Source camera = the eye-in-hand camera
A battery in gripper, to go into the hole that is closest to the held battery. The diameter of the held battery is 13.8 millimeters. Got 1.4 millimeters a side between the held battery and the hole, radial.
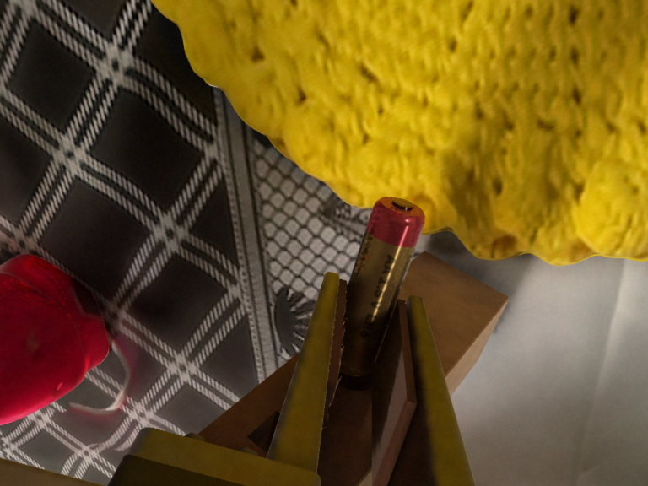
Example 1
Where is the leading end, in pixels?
(348, 362)
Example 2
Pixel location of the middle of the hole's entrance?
(352, 368)
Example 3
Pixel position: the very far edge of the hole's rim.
(358, 350)
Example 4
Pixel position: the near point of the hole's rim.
(345, 388)
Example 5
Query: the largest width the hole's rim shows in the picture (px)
57 px
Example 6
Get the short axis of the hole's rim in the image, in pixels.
39 px
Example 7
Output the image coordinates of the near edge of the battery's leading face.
(343, 375)
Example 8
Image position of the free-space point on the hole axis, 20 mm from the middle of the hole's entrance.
(370, 317)
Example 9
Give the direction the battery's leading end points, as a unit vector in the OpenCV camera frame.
[-0.26, 0.88, 0.40]
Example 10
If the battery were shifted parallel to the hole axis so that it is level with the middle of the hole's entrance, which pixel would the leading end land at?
(344, 373)
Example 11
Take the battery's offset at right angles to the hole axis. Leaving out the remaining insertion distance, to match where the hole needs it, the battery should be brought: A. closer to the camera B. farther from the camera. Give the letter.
B
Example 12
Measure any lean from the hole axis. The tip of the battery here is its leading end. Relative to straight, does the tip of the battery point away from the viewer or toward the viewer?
toward
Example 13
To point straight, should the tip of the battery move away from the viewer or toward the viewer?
away
